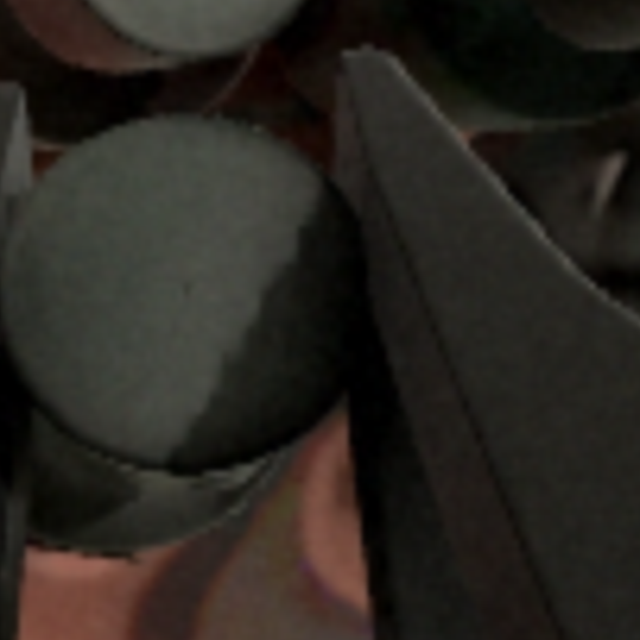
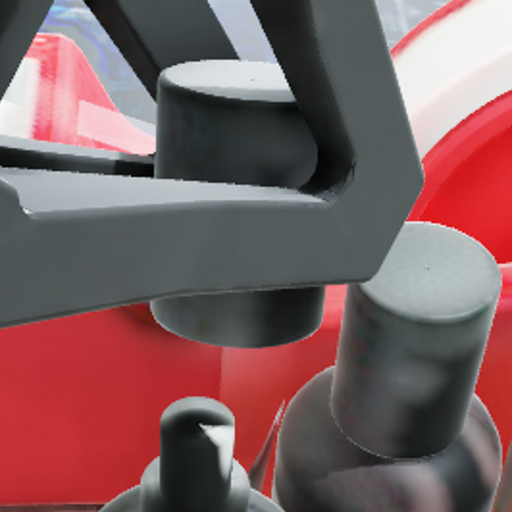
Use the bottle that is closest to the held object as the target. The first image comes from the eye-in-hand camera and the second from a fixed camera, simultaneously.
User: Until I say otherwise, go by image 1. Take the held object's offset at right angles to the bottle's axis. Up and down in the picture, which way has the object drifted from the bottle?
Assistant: Up

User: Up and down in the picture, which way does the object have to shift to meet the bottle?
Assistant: Down

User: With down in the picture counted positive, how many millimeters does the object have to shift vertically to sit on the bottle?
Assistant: 9.0 mm

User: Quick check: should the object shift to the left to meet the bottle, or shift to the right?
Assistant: It should shift to the right.

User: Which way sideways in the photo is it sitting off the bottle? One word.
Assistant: left

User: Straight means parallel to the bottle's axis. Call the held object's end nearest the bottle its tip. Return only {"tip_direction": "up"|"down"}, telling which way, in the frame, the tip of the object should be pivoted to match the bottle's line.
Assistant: {"tip_direction": "up"}

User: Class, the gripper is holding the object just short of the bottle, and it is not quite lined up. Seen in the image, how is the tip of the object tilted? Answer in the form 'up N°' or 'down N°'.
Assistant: down 12.4°

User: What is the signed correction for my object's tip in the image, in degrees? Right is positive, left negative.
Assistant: -14.7°

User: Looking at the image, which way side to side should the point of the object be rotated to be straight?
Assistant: Left

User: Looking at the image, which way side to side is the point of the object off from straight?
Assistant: Right
